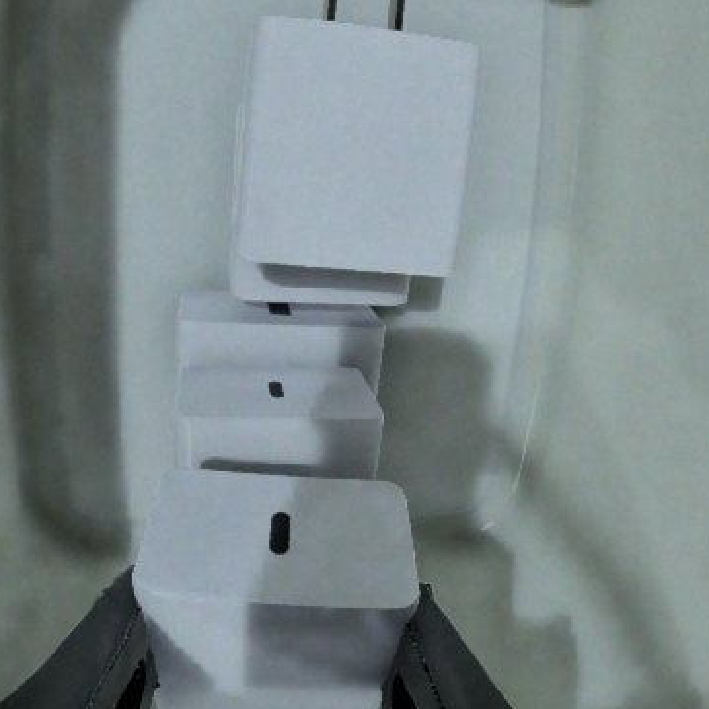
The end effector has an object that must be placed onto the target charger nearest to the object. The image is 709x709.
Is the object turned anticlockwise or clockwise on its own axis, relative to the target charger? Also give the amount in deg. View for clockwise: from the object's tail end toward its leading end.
0°
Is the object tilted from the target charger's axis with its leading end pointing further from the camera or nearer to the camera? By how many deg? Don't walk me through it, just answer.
Nearer, 10°
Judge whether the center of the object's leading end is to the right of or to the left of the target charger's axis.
Left
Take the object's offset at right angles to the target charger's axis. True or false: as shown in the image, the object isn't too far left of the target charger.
False
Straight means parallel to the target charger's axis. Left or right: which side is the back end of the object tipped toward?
Left
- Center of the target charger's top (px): (276, 513)
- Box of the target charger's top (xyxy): [177, 417, 383, 591]
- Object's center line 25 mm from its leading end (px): (268, 673)
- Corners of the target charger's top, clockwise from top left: (177, 417), (383, 417), (359, 588), (182, 591)
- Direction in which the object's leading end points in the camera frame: [0.06, -0.42, 0.90]
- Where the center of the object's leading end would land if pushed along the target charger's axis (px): (271, 515)
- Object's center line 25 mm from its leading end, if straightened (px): (290, 656)
